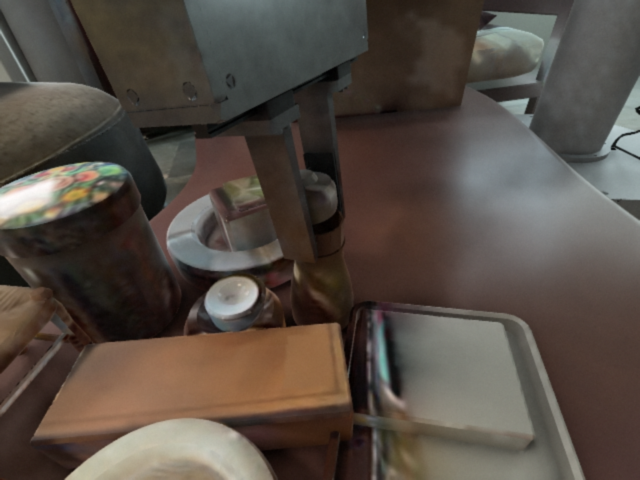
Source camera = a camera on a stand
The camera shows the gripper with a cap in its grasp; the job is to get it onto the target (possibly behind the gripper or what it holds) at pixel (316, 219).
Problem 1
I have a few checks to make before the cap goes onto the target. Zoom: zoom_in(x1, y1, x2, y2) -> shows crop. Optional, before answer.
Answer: zoom_in(220, 120, 360, 260)
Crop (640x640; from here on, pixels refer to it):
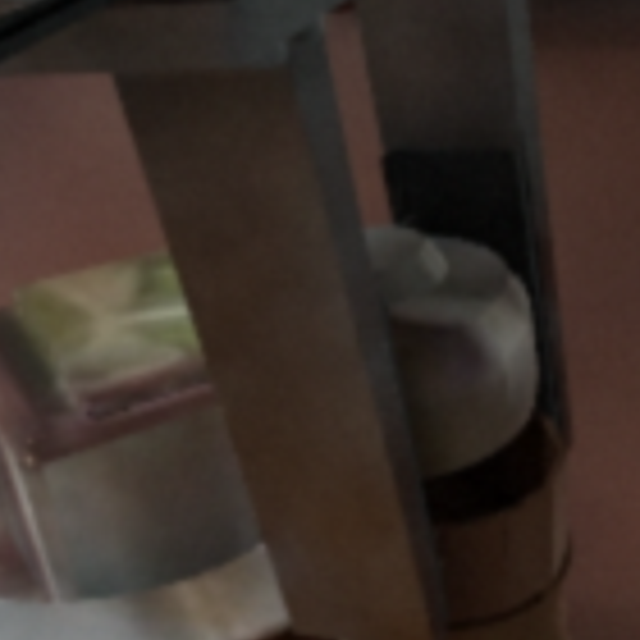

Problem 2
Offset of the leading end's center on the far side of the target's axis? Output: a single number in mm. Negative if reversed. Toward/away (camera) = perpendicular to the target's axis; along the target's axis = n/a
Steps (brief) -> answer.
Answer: Leading end at [397, 412], target at [442, 454]
Gap along the axis ≈ 4.3 mm
Pushed straight on, it lands at [400, 436]
Its miss has a component of 21.1 px farther from the camera
Scale that way ≈ 3.77 px/mm
Offset = 21.1 / 3.77 = 5.6 mm
Answer: 5.6

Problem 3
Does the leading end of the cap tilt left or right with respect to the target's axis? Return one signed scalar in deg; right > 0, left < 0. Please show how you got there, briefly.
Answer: Leading end at [397, 412]
20 mm back along its center line: [376, 289]
If it were straight, that would be at [387, 292]
The difference has a component of 10.8 px left
At about 7.11 px/mm, that's 10.8 / 7.11 = 1.5 mm
Its top leans asin(1.5 / 20) = 4° that way, so its leading end points right
Answer: 4

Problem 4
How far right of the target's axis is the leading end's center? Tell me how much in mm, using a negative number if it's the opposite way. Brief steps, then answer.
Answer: Leading end at [397, 412], target at [442, 454]
Gap along the axis ≈ 4.3 mm
Pushed straight on, it lands at [400, 436]
Its miss has a component of 40.8 px left
Scale that way ≈ 6.7 px/mm
Offset = 40.8 / 6.7 = 6.1 mm
Answer: -6.1

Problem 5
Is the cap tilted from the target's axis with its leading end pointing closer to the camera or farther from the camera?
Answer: closer
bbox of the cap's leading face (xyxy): [262, 347, 535, 487]
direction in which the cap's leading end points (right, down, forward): [0.13, 0.81, 0.57]
